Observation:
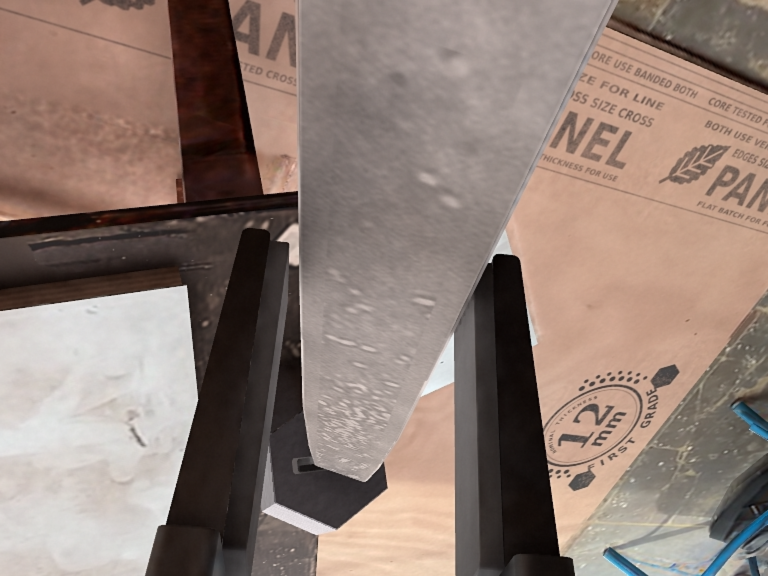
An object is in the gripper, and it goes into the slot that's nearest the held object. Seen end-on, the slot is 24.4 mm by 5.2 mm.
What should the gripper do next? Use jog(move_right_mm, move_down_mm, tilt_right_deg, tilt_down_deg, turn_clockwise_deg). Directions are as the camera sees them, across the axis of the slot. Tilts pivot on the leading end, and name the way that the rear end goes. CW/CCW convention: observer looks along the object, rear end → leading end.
jog(1.1, -6.4, 9, 4, -27)
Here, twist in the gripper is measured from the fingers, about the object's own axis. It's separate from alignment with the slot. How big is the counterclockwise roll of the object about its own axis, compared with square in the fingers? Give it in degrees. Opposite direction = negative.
-14
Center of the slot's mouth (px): [328, 462]
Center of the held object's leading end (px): [341, 469]
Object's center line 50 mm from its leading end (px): [347, 439]
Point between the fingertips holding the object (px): [376, 281]
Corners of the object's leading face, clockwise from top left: [316, 456], [368, 474], [366, 482], [313, 464]
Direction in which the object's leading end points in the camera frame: [-0.08, 0.38, 0.92]
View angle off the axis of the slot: 12 degrees
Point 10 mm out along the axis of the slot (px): [333, 458]
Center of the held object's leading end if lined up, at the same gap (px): [344, 451]
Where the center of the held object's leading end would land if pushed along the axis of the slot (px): [325, 478]
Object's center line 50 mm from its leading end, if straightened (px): [373, 451]
